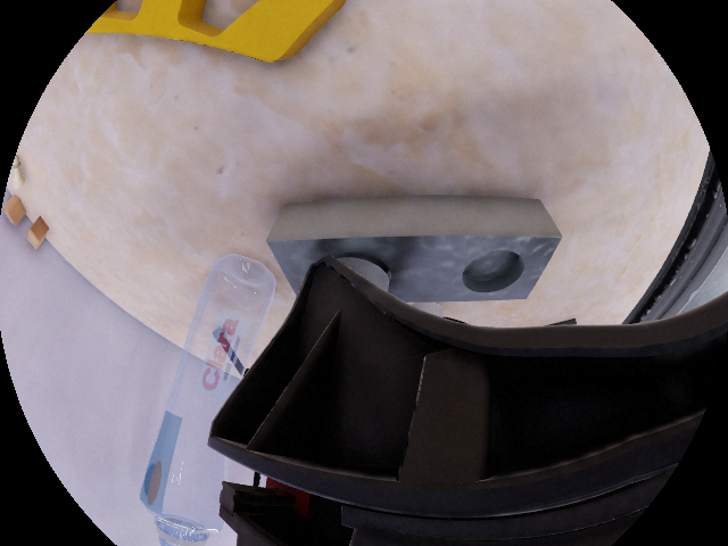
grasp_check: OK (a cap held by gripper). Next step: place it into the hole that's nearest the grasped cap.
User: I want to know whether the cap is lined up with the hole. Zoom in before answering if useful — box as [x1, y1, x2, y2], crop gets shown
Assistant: [280, 210, 410, 340]
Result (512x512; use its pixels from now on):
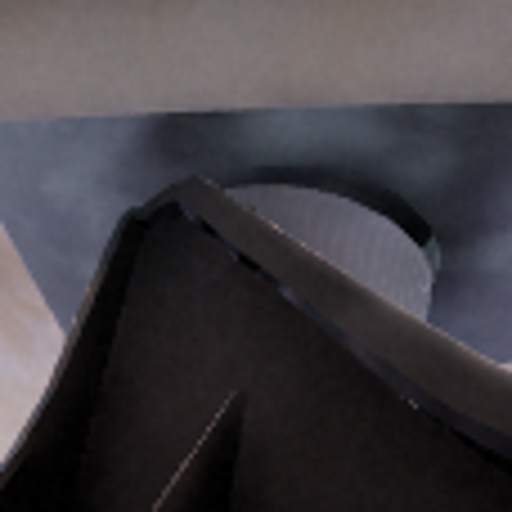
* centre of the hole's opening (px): [305, 256]
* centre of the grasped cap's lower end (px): [300, 269]
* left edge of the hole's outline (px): [174, 239]
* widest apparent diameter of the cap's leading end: 262 px
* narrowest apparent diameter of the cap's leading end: 144 px
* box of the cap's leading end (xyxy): [173, 185, 431, 337]
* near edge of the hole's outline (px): [317, 166]
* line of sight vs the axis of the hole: 52°
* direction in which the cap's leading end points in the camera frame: [0.17, -0.81, 0.57]
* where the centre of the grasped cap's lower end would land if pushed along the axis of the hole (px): [302, 257]
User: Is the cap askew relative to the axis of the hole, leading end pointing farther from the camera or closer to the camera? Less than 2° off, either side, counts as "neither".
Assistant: closer
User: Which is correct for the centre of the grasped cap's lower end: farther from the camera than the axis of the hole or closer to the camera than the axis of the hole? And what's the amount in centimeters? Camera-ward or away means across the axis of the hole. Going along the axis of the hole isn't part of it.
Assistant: 0.03 cm farther
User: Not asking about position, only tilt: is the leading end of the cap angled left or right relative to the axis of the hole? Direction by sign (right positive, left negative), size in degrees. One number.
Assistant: 5
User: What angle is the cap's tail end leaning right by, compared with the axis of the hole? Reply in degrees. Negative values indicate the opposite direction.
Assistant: -5
